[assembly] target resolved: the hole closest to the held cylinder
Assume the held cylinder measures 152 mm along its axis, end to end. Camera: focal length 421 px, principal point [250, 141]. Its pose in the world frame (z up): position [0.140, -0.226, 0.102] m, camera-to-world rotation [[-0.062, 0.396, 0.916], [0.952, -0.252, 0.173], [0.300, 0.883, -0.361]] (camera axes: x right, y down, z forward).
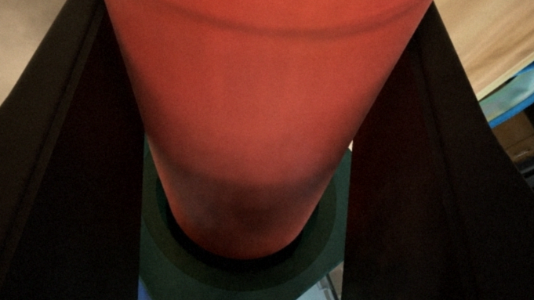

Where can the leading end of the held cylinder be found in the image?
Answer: [239, 188]

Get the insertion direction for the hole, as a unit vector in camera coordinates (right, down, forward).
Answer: [-0.06, 0.40, 0.92]

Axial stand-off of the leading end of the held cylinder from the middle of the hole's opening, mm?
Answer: 1.7 mm

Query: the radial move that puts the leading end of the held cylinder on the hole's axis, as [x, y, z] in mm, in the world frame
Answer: [0.0, -0.4, -0.1]

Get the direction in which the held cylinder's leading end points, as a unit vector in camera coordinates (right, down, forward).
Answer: [-0.06, 0.47, 0.88]

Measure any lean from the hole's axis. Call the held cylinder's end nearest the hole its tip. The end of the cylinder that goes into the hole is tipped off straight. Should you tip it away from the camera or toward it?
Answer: away

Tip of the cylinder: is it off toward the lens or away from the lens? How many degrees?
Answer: Toward the lens, 5°

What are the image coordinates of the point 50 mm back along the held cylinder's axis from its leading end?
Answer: [251, 71]

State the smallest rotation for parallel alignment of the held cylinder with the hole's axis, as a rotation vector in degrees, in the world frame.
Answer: [0, 5, 2]

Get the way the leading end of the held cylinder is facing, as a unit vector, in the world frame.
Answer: [1.00, -0.03, 0.08]

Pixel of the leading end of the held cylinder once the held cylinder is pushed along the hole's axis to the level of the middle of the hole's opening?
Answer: [239, 190]
